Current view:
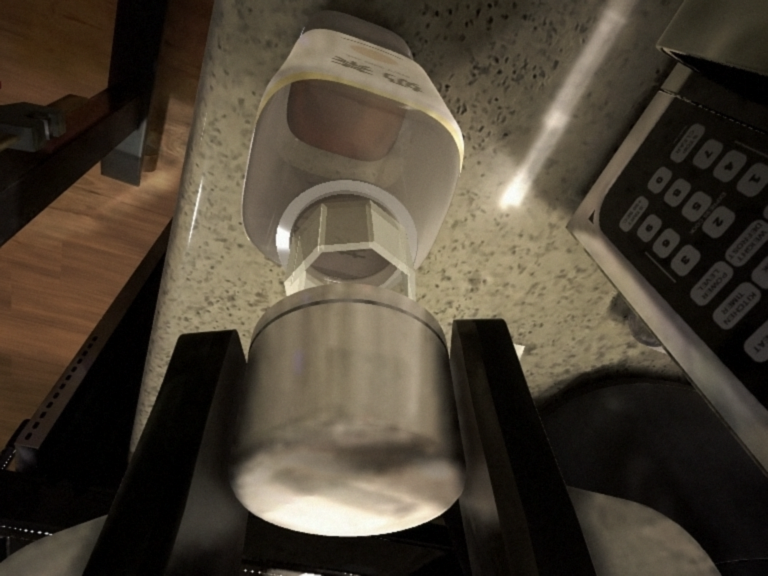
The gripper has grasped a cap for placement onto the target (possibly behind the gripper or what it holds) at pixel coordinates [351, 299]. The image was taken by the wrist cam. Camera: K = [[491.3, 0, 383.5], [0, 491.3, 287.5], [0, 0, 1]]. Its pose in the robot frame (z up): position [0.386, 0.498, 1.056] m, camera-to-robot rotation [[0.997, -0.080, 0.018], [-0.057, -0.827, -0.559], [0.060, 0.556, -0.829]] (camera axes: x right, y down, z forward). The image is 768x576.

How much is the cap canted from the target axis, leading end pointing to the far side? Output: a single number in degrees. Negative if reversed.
-9
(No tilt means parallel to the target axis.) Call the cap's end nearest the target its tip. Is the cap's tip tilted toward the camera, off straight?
Yes.
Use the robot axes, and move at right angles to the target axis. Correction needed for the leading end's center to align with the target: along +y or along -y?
-y
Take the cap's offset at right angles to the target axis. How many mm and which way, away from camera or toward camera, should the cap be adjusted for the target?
2.5 mm away from the camera.
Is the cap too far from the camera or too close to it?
Too close to the camera, by 2.5 mm.
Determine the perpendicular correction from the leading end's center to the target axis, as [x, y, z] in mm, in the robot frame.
[0.1, -2.5, 0.0]
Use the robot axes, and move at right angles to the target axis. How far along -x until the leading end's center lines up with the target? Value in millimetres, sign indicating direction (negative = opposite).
-0.1
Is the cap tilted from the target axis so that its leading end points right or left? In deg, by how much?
right, 1 degree
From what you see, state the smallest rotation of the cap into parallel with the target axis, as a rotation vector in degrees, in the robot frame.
[-9, 1, 0]
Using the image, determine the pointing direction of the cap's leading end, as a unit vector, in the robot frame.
[0.03, 0.15, -0.99]
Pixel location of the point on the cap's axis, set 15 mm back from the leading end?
[348, 437]
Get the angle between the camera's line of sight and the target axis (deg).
35 degrees
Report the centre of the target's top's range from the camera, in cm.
9.5 cm
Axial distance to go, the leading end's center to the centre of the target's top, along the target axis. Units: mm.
18.2 mm
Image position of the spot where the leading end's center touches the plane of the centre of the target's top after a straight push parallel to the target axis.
[349, 289]
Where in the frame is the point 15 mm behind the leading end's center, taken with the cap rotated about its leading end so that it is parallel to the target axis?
[350, 427]
